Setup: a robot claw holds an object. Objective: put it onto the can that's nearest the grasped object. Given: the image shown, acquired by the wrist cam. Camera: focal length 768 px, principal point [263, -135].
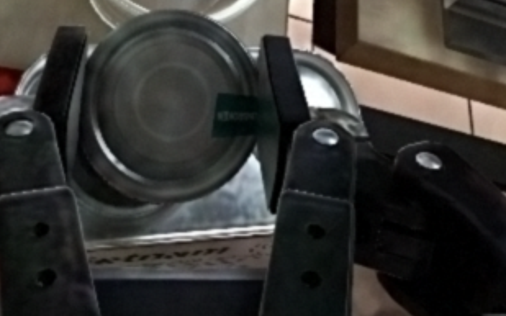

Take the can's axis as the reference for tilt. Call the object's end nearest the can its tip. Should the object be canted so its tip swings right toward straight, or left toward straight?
Left
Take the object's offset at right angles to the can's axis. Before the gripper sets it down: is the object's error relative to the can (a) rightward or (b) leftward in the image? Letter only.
b
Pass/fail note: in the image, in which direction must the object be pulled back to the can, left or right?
Right
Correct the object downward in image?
No
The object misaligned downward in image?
Yes
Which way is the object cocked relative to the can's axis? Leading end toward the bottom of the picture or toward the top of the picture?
up
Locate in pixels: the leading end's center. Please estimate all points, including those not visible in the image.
[167, 108]
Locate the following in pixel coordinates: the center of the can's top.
[135, 126]
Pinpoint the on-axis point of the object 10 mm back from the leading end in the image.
[171, 102]
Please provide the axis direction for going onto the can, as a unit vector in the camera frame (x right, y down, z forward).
[-0.39, 0.59, 0.70]
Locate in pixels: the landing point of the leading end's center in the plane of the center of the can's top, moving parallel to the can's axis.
[123, 162]
